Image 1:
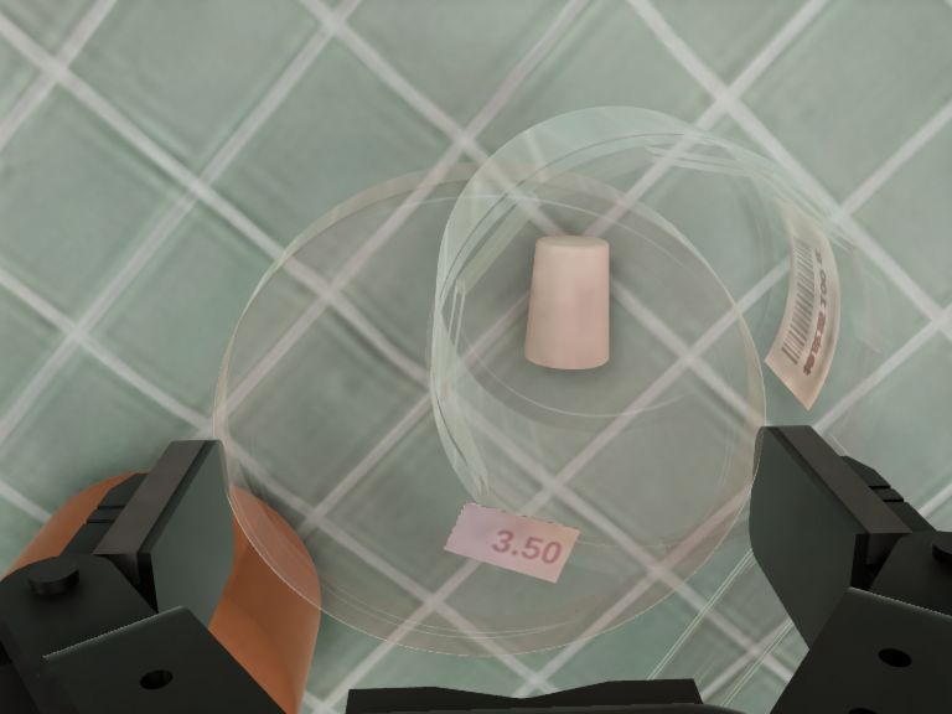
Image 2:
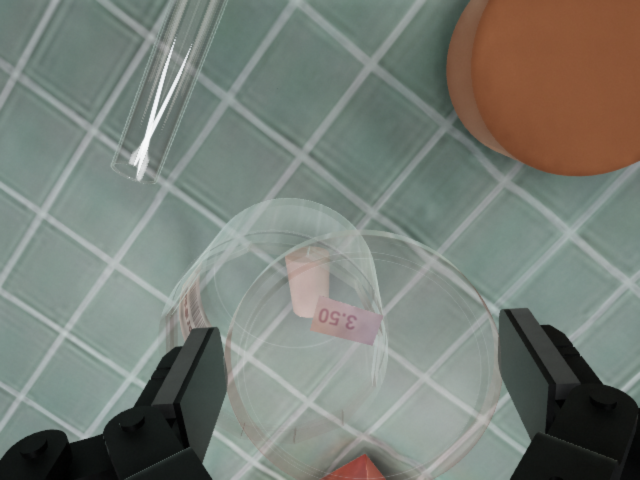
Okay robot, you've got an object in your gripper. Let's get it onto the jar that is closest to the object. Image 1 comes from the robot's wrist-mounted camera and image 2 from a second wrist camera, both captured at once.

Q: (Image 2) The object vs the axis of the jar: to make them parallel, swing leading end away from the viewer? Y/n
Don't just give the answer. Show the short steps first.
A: Leading end at x=360, y=358
10 mm back along its center line: x=360, y=373
If it were straight, that would be at x=361, y=376
The difference has a component of 3.1 px toward the viewer
At about 2.98 px/mm, that's 3.1 / 2.98 = 1.0 mm
Its back end leans asin(1.0 / 10) = 6° that way, so its leading end points away from the viewer
Answer: no
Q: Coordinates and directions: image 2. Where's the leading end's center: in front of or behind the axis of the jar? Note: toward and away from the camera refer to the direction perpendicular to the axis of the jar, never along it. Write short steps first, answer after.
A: Image 2: leading end at x=360, y=358, jar at x=272, y=352
Image 1: leading end at x=488, y=417, jar at x=661, y=378
Let g be the gap along the axis, d the offset away from image 2's camera, and s the offset to the right in image 2
s ≈ 28.8 mm
In image 2 it looks -5.0 mm out along the axis: 0.51 g + 0.85 d - 0.14 s = -5.0
In image 1 it looks -7.5 mm out along the axis: 0.42 g - 0.68 d - 0.6 s = -7.5
Solving: g = 10.9 mm, d = -7.7 mm
Answer: in front
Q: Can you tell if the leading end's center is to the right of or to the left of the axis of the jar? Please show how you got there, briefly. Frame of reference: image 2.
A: Leading end at x=360, y=358, jar at x=272, y=352
Gap along the axis ≈ 10.5 mm
Pushed straight on, it lands at x=359, y=342
Its miss has a component of 85.4 px to the right
Scale that way ≈ 2.97 px/mm
Offset = 85.4 / 2.97 = 28.8 mm
Answer: right
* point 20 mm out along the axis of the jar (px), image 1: x=689, y=427
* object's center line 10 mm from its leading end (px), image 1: x=491, y=451
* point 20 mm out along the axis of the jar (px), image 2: x=263, y=385
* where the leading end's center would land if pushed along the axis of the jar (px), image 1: x=486, y=391
